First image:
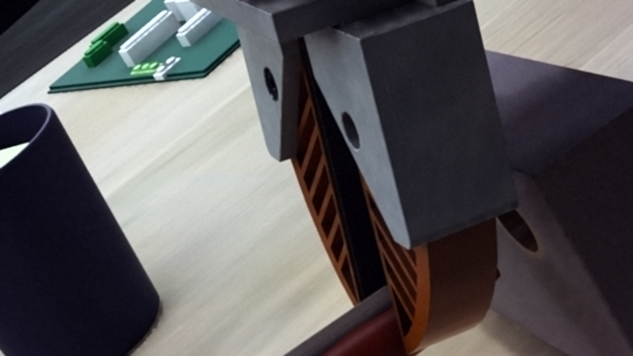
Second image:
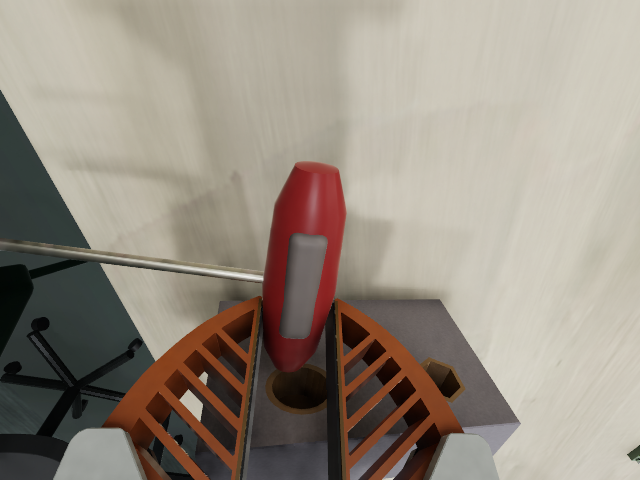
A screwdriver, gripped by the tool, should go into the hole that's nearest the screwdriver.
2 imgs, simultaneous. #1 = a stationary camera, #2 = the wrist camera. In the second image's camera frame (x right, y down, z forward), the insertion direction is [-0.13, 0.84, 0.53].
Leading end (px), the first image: (491,259)
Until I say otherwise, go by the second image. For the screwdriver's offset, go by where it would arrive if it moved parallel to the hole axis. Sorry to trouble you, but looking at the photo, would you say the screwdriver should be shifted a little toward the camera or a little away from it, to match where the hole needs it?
toward
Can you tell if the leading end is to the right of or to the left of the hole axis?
Left
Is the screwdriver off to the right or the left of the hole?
It's off to the left.
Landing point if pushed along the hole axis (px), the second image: (285,381)
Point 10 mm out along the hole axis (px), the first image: (483,242)
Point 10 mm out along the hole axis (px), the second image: (303,372)
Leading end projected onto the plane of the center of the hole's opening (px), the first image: (527,234)
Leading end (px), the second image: (287,364)
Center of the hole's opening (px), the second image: (301,386)
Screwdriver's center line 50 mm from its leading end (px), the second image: (302,267)
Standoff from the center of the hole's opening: 11.9 mm
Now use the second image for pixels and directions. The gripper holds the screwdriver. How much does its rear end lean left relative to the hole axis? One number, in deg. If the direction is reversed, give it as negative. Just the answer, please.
-1
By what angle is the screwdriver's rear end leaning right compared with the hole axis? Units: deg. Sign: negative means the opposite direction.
1
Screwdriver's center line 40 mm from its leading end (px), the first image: (368,344)
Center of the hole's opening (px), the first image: (512,221)
